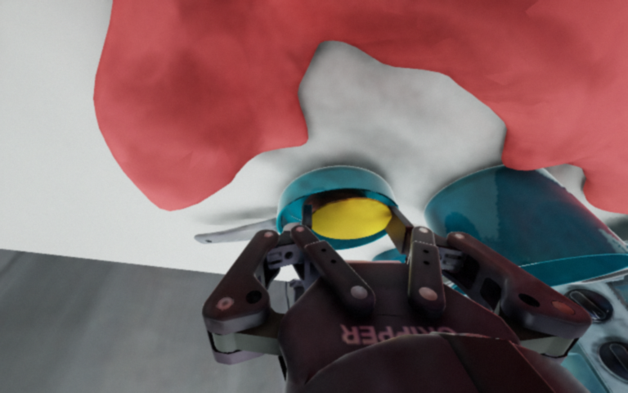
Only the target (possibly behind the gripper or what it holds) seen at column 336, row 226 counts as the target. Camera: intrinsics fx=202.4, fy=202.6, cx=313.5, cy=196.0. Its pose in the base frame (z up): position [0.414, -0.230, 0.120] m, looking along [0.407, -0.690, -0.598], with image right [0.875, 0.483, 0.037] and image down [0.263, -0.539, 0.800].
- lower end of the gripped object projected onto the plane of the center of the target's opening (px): [348, 211]
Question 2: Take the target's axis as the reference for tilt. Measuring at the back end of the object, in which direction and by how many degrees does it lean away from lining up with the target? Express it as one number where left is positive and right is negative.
+2°
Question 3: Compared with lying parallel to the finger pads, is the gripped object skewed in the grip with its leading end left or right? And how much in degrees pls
Can't tell exactly from this view: somewhere between 54° left and 18° right. I'd look again from closer, or from another side.
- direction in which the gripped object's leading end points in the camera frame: [0.00, -0.81, 0.58]
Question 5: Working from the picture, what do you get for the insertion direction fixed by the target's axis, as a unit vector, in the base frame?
[0.00, 0.00, -1.00]
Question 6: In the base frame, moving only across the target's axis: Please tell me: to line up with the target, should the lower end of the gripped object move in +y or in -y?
-y
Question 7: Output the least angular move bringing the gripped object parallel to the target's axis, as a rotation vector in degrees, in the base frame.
[-2, 1, 0]
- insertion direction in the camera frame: [-0.04, -0.80, 0.60]
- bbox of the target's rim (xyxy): [278, 189, 397, 249]
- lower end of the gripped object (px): [349, 220]
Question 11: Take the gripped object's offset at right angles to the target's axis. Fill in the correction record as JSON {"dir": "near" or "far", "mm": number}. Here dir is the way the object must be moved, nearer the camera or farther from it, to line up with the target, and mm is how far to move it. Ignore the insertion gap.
{"dir": "far", "mm": 22}
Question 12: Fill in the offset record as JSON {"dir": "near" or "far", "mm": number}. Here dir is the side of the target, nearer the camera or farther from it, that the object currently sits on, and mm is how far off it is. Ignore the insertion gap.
{"dir": "near", "mm": 22}
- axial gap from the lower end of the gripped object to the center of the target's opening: 8 mm
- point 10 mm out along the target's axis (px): [338, 235]
